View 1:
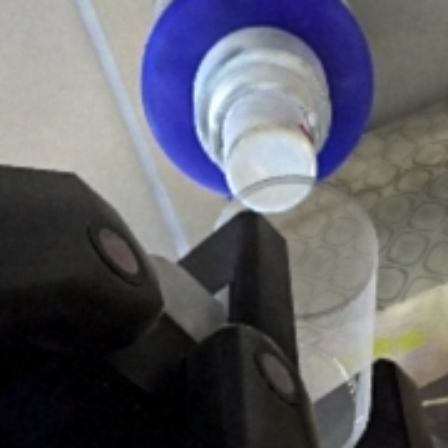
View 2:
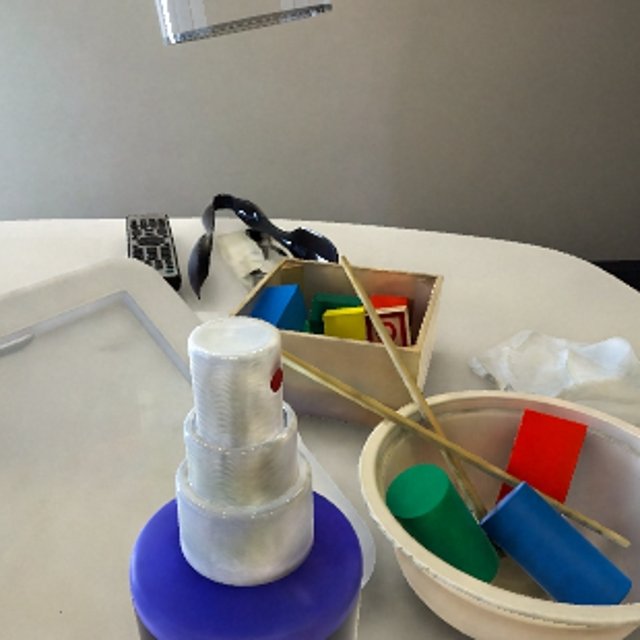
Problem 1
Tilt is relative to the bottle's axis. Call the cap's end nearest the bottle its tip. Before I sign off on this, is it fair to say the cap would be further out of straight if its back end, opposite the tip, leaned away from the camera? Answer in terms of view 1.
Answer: Yes
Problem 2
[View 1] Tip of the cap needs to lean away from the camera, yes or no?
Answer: Yes
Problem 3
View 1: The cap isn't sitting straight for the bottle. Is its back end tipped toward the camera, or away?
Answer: Away
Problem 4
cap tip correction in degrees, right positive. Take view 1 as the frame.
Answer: -8
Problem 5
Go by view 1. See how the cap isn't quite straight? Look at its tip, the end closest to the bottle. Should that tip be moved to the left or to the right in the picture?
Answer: Left
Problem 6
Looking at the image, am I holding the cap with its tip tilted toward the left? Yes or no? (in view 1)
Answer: No
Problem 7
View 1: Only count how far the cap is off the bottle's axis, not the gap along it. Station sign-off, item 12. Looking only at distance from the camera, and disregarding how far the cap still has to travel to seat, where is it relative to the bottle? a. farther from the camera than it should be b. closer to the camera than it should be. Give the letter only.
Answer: b
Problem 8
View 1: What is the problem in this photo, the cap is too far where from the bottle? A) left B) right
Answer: B
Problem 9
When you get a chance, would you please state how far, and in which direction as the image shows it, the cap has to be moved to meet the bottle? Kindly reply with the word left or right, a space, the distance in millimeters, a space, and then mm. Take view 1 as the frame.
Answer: left 1 mm
